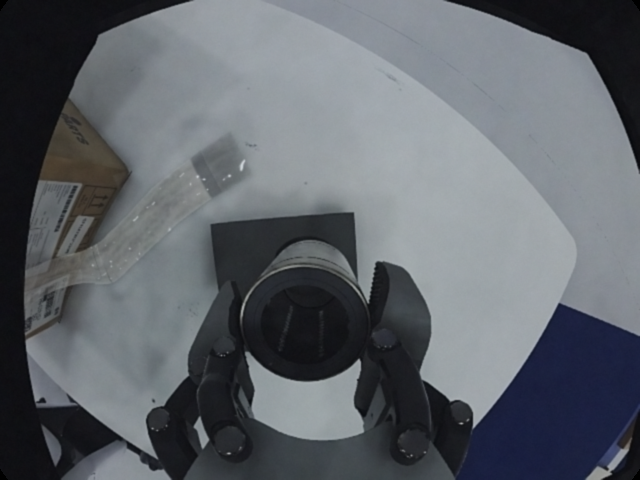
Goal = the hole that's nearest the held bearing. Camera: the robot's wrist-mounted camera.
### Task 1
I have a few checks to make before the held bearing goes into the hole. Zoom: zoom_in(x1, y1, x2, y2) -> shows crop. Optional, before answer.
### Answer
zoom_in(220, 200, 400, 380)
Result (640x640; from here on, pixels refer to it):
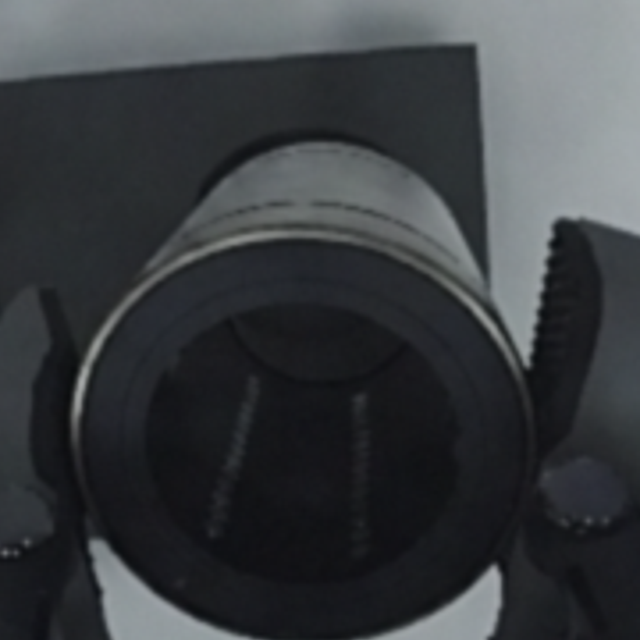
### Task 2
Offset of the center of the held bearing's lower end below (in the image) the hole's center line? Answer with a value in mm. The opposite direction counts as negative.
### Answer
-3.7
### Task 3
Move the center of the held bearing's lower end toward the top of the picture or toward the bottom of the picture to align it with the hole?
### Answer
down
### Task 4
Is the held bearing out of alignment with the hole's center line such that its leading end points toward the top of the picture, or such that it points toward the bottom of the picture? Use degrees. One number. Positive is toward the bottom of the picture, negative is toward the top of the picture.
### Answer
-1
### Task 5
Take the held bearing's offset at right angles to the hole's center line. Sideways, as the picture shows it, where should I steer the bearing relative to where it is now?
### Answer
Further left
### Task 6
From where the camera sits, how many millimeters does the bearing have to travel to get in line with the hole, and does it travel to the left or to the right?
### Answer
1.6 mm, to the left
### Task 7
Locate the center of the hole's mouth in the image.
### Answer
(309, 260)
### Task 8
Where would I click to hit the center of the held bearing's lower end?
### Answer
(323, 287)
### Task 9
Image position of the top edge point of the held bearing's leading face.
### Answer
(322, 141)
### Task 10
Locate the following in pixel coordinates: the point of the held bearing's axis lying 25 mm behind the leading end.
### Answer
(317, 331)
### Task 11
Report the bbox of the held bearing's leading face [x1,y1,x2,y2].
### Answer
[178, 142, 468, 421]
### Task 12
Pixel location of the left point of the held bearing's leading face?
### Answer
(178, 285)
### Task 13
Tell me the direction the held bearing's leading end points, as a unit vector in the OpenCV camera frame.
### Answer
[0.00, -0.12, 0.99]
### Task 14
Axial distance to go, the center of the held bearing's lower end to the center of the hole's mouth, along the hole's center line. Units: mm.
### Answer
Can't tell exactly when looking along the axis: about 19 to 41 mm. A side view would help.
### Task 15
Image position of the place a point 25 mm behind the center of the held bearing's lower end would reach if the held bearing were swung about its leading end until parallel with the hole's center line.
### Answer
(329, 328)
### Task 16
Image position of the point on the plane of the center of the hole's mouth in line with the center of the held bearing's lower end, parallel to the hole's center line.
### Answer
(316, 243)
